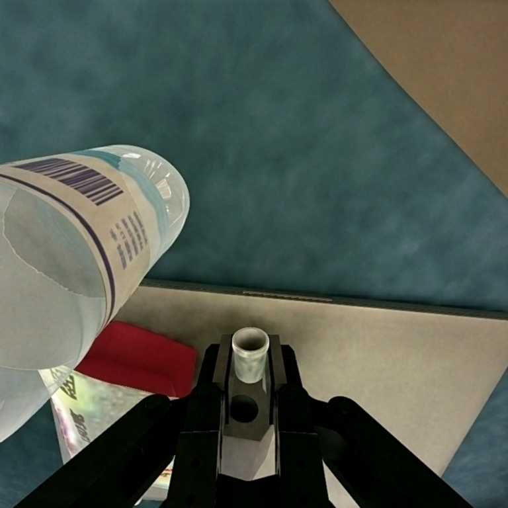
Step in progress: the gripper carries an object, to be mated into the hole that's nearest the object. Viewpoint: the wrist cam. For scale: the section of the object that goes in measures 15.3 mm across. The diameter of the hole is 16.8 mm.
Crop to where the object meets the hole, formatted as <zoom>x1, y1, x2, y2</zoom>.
<zoom>170, 330, 310, 470</zoom>
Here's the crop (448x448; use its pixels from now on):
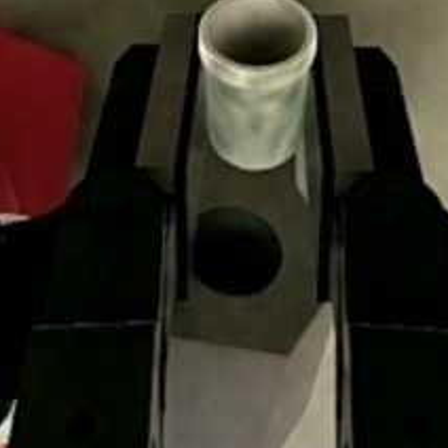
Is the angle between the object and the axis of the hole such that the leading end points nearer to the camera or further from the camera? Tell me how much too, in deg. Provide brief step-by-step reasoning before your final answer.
Leading end at (255, 136)
20 mm back along its center line: (257, 38)
If it were straight, that would be at (278, 35)
The difference has a component of 6.9 px nearer to the camera
At about 4.49 px/mm, that's 6.9 / 4.49 = 1.5 mm
Its rear end leans asin(1.5 / 20) = 4° that way, so its leading end points further from the camera
So: further, 4 degrees
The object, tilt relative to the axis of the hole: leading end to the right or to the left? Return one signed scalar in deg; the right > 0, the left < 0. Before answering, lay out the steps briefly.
Leading end at (255, 136)
20 mm back along its center line: (257, 38)
If it were straight, that would be at (278, 35)
The difference has a component of 19.6 px to the left
At about 6.81 px/mm, that's 19.6 / 6.81 = 2.9 mm
Its rear end leans asin(2.9 / 20) = 8° that way, so its leading end points to the right
So: +8
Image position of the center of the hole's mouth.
(232, 248)
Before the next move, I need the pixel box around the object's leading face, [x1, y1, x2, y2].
[209, 100, 302, 175]
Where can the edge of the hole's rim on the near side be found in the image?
(222, 293)
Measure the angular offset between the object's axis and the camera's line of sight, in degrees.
41 degrees
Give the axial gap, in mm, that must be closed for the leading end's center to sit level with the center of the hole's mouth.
25.2 mm
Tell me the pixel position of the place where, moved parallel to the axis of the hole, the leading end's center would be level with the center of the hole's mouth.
(230, 248)
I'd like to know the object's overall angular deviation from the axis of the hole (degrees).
9 degrees
